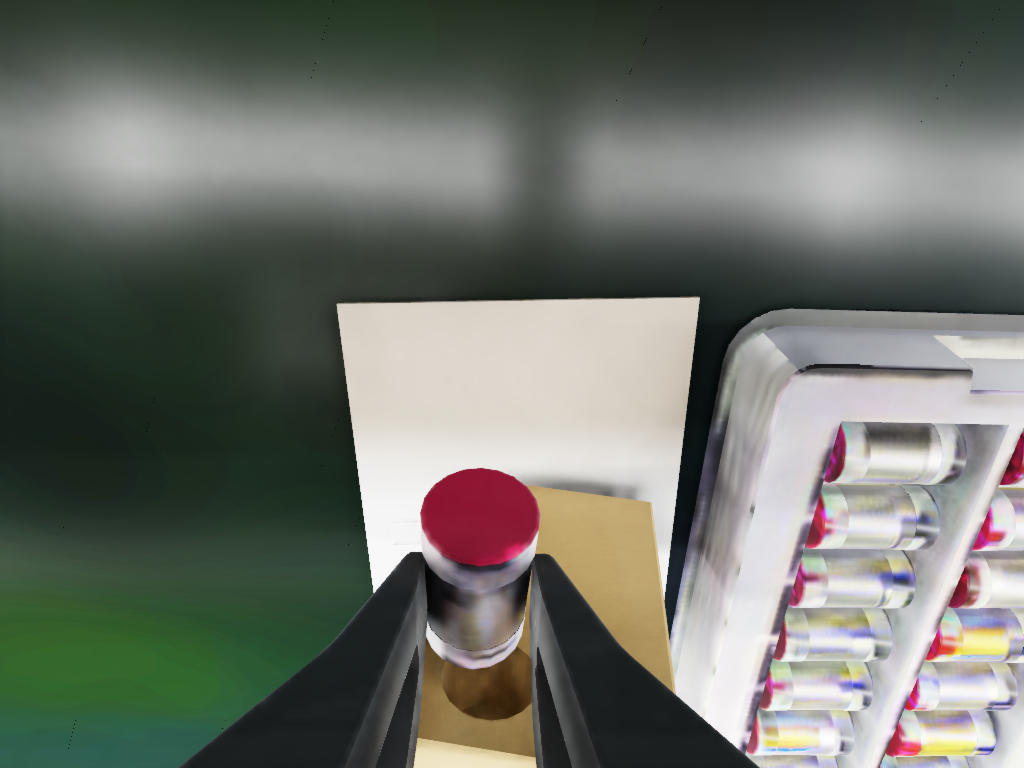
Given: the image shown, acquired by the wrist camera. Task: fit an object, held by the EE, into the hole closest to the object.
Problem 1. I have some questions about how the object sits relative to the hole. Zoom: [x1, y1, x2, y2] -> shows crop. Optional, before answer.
[300, 378, 690, 768]
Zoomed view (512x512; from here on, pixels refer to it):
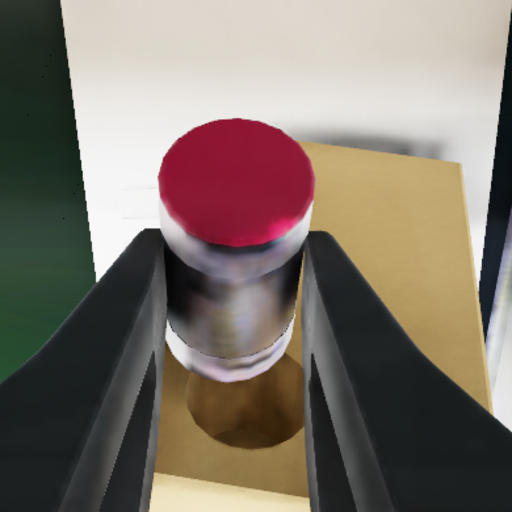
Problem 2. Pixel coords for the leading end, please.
(228, 319)
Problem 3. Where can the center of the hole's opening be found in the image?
(249, 392)
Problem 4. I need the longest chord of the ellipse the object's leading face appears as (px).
131 px
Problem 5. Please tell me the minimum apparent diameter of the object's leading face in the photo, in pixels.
121 px
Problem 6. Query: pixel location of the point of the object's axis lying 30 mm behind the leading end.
(236, 194)
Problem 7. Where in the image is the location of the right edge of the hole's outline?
(313, 397)
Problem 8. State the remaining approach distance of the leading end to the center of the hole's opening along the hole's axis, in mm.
14.3 mm
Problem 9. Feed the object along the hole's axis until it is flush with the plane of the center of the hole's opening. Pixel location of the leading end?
(222, 389)
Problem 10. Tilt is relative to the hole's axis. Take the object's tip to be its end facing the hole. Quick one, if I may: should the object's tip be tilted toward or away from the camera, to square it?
Toward
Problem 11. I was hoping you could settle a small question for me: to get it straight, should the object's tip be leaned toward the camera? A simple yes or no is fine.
Yes
